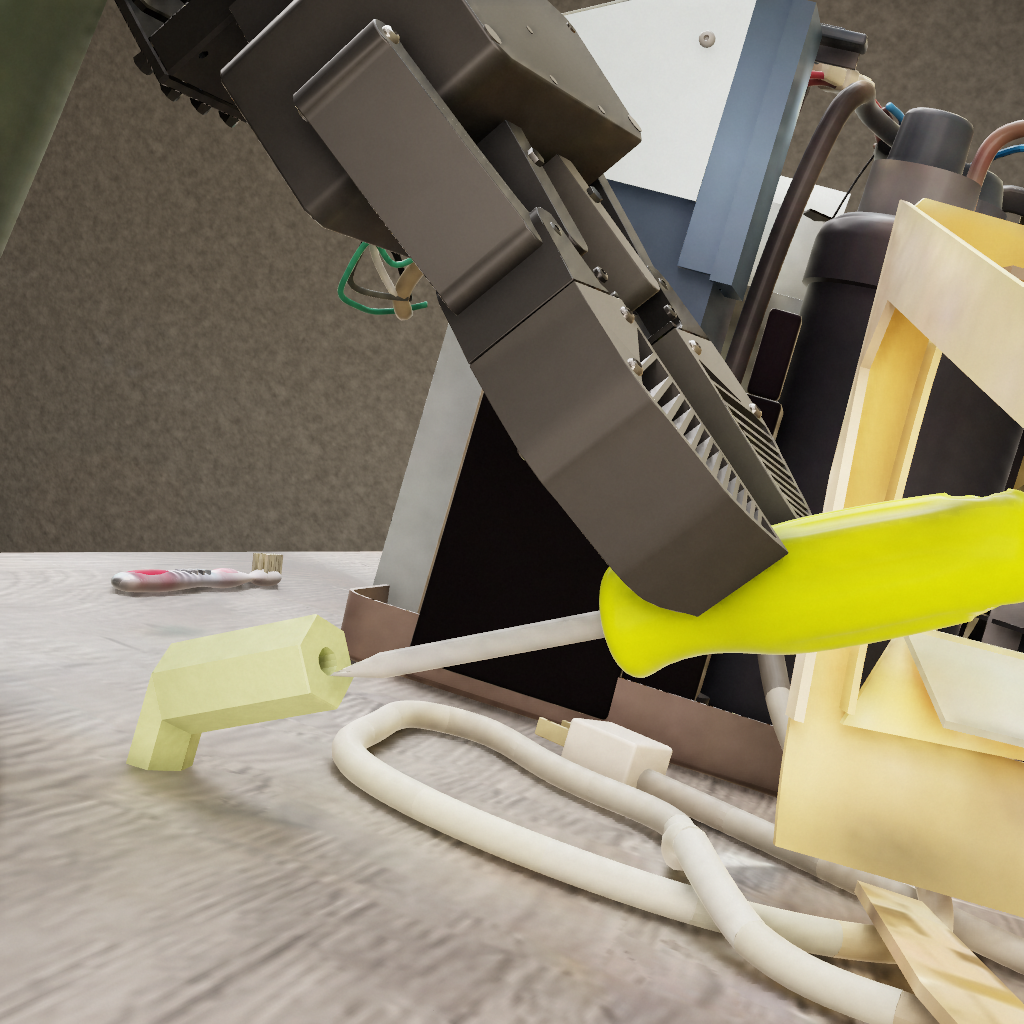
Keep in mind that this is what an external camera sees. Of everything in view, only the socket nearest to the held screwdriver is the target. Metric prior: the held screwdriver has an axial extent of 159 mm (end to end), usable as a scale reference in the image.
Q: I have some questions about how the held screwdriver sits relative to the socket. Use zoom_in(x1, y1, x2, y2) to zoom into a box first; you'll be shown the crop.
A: zoom_in(290, 590, 430, 730)
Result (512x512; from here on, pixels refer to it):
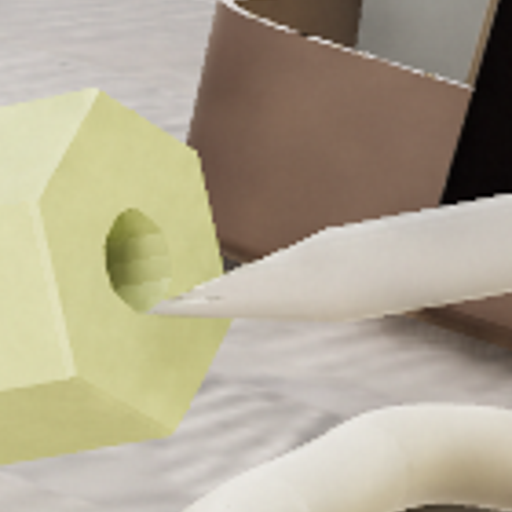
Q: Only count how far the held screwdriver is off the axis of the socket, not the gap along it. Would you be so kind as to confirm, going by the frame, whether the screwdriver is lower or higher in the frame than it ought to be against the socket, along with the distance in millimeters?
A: Lower, 3.2 mm
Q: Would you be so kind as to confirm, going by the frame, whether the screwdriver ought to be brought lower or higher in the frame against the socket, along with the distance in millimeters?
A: Higher, 3.2 mm
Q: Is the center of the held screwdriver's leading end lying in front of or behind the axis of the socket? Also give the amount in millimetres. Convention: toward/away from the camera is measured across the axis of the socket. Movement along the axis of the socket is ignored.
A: 0.3 mm behind
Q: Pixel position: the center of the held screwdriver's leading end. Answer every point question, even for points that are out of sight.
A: [169, 307]
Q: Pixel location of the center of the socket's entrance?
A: [138, 261]
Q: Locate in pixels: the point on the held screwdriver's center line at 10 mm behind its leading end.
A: [306, 281]
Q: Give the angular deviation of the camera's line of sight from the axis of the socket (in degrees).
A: 57.1
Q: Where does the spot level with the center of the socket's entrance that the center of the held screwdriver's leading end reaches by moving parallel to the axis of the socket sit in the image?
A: [149, 311]
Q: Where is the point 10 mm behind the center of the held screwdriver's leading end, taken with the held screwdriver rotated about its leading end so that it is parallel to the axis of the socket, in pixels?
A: [306, 282]
